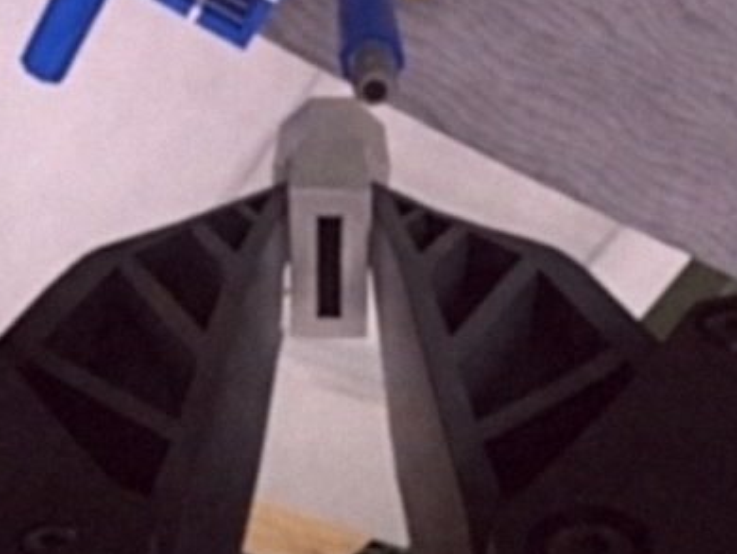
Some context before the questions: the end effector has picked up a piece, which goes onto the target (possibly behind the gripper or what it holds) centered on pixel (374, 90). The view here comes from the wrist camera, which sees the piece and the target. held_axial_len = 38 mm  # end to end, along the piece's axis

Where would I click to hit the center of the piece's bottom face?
(332, 144)
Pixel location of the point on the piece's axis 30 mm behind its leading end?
(330, 236)
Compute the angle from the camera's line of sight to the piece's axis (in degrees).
22 degrees
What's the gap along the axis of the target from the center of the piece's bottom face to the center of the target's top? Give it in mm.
19.1 mm
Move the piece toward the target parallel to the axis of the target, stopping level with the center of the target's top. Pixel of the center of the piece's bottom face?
(332, 91)
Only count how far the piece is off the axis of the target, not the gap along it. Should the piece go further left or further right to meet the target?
right
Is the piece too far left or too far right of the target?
left
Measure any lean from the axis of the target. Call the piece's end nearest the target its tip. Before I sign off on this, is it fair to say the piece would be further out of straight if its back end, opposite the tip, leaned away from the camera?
No
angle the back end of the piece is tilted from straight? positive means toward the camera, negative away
+7°
